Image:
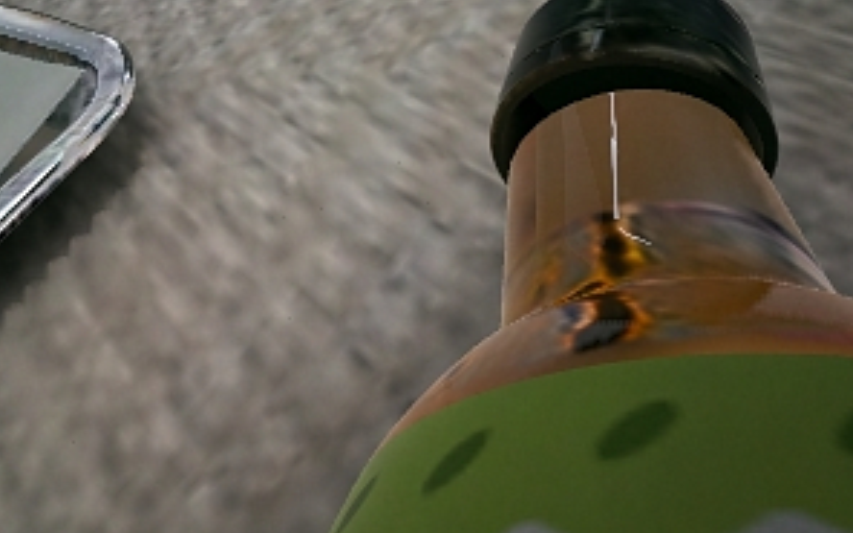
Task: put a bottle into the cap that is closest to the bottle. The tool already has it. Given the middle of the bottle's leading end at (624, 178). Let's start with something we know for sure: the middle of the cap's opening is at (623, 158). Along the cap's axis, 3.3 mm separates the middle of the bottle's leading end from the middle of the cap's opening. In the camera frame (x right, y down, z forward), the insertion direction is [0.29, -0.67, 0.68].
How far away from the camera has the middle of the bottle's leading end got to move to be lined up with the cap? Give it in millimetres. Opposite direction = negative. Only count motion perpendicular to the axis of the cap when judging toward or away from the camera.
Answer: 0.2
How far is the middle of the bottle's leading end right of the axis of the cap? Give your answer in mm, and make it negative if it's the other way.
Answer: 0.2
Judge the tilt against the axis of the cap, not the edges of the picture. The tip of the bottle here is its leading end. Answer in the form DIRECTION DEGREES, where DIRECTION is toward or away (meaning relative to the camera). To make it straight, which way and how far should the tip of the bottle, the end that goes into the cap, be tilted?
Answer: toward 2
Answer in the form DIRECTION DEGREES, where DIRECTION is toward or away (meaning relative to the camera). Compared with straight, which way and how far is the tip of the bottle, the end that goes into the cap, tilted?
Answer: away 2
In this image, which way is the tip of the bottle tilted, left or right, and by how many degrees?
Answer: Left, 10 degrees
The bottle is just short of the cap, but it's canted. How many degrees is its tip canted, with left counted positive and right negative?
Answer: +10°
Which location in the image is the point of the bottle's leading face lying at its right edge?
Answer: (751, 171)
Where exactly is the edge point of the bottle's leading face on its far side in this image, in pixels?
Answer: (623, 251)
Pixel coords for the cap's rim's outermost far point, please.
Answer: (621, 235)
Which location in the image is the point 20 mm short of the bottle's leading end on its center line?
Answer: (660, 332)
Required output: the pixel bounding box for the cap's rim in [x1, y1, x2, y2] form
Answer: [501, 65, 763, 235]
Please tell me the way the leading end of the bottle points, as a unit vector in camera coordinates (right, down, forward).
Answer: [0.13, -0.64, 0.75]
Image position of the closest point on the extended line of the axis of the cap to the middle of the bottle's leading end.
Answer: (623, 179)
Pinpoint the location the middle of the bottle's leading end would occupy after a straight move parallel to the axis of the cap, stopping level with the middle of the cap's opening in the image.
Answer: (625, 157)
